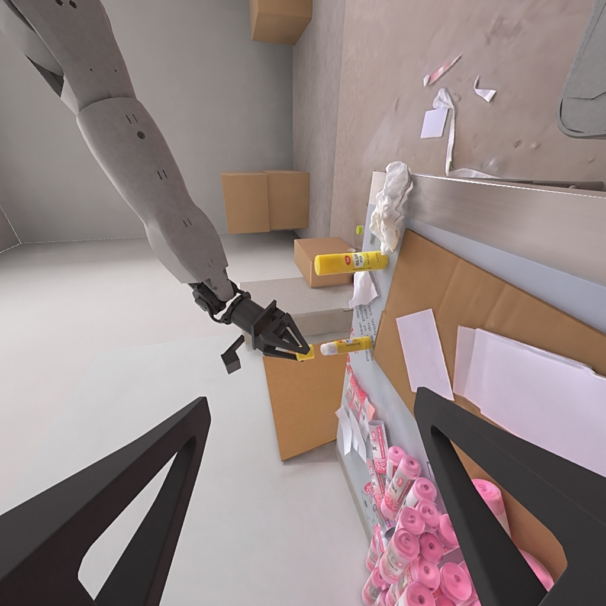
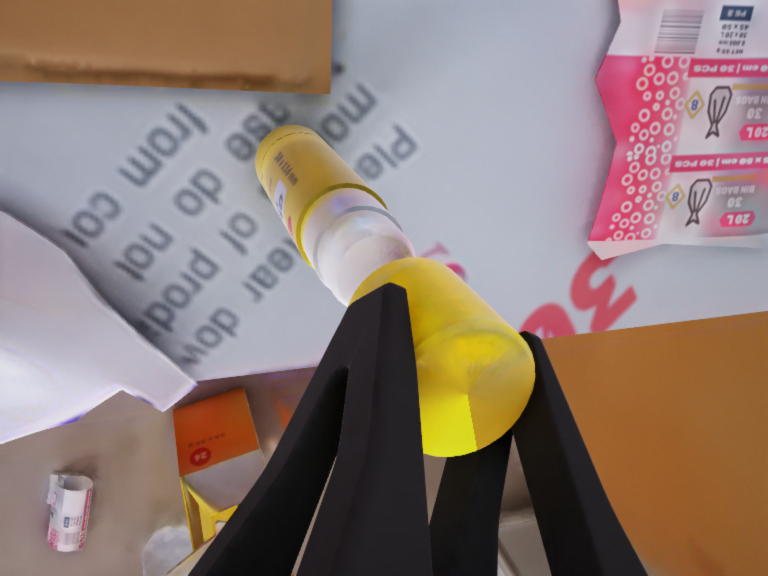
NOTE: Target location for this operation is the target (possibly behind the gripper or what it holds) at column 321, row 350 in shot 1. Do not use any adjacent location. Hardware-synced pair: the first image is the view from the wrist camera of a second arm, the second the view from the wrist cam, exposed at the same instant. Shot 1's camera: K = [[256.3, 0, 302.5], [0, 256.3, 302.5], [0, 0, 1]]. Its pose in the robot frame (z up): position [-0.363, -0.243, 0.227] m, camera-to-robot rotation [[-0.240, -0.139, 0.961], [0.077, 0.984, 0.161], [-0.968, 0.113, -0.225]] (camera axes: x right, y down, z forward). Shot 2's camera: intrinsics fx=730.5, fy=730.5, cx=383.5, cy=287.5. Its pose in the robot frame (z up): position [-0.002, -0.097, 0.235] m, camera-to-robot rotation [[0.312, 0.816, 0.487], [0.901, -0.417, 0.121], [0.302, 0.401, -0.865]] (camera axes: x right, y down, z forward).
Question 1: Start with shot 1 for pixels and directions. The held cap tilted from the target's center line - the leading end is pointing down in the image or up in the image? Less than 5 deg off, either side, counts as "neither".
neither
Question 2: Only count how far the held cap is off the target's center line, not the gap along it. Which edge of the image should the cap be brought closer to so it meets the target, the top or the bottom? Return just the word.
bottom
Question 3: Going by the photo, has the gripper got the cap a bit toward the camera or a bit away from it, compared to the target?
A bit away from the camera, 2.0 mm.
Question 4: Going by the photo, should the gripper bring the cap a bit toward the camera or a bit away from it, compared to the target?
A bit toward the camera, 2.0 mm.
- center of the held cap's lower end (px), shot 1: [312, 351]
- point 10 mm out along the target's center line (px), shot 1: [316, 351]
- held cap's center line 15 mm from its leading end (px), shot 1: [304, 352]
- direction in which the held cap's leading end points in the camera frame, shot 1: [0.97, -0.12, 0.23]
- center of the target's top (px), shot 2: [378, 276]
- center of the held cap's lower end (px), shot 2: [407, 318]
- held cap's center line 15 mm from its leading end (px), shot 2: [435, 353]
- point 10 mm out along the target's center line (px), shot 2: [392, 295]
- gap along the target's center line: 16.8 mm
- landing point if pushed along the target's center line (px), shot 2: [381, 284]
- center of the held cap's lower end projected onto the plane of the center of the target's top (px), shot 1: [321, 349]
